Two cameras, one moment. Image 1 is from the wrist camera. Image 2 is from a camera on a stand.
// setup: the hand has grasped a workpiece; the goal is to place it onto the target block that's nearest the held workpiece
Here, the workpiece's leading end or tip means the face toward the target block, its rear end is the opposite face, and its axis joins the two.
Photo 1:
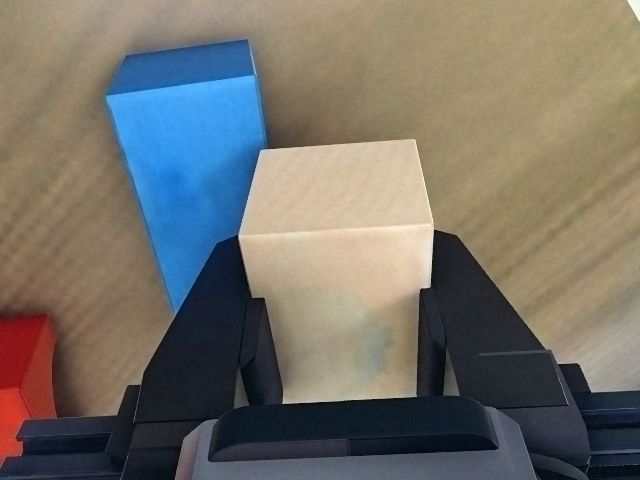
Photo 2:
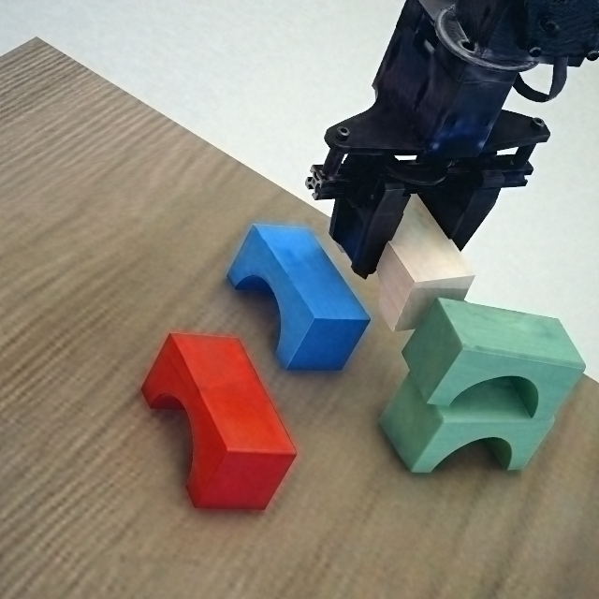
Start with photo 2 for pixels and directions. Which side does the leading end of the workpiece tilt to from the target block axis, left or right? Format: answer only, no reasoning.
Right
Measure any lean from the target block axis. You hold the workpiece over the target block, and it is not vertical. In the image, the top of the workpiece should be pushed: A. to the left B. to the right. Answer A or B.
B
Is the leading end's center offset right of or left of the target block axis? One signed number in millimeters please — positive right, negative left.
28.8
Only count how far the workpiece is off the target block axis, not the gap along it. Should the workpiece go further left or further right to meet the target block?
left
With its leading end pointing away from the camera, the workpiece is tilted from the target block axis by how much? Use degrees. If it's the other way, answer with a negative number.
10
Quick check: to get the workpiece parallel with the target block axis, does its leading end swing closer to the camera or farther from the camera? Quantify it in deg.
10 degrees closer
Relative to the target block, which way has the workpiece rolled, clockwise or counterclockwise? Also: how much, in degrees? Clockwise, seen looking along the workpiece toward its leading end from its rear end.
0 degrees
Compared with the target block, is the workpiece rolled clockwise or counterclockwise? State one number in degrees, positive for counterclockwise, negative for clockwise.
0
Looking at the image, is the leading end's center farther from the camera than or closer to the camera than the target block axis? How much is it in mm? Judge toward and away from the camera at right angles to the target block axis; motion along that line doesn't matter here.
11.0 mm farther
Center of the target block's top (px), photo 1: [211, 214]
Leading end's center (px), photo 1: [346, 264]
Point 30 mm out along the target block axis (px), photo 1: [211, 299]
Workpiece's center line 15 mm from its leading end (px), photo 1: [347, 311]
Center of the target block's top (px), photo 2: [311, 270]
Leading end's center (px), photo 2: [388, 276]
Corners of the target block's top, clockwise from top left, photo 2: [251, 222], [308, 226], [372, 319], [314, 318]
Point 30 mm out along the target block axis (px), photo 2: [342, 213]
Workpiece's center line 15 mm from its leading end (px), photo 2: [400, 249]
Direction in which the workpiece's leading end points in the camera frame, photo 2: [-0.28, 0.71, 0.65]
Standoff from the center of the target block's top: 9.6 mm
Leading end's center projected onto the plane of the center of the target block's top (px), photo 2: [378, 293]
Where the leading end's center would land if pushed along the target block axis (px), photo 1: [338, 241]
